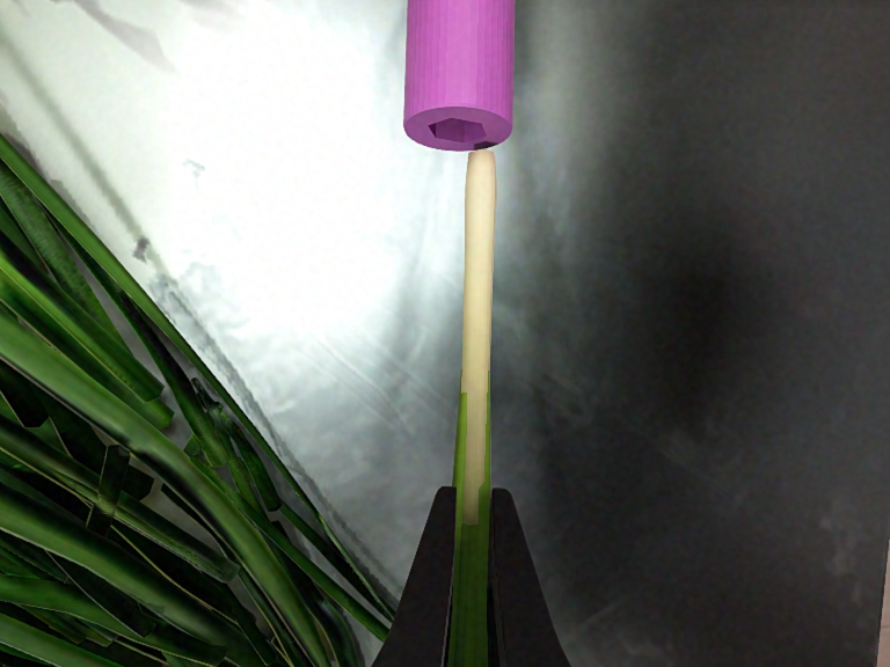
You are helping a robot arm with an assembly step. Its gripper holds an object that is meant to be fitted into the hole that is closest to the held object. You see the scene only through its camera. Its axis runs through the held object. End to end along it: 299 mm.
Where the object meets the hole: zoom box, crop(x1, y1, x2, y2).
crop(330, 70, 580, 320)
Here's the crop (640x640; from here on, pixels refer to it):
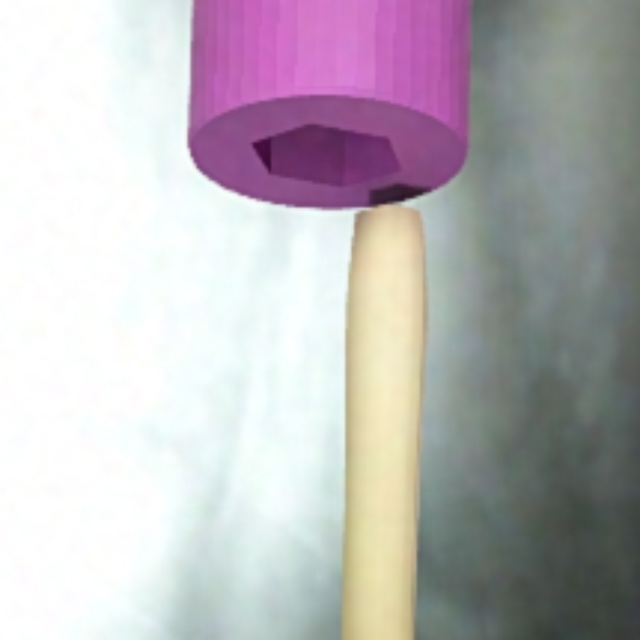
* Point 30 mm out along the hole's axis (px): (317, 532)
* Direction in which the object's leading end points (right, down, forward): [0.03, -1.00, 0.09]
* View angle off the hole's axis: 67 degrees
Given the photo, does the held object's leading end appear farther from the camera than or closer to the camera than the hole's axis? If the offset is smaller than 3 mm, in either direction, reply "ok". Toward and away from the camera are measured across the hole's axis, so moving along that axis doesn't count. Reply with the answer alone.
Farther
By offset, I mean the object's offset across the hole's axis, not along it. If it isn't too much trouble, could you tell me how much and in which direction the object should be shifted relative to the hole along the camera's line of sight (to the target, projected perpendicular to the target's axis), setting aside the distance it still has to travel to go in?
4.8 mm toward the camera
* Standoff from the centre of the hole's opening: 1.8 mm
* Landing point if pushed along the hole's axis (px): (390, 182)
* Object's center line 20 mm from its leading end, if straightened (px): (385, 444)
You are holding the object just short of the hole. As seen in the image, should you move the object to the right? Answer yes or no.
No
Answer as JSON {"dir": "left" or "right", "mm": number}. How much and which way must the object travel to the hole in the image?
{"dir": "left", "mm": 5.1}
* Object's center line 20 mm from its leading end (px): (383, 444)
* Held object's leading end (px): (390, 203)
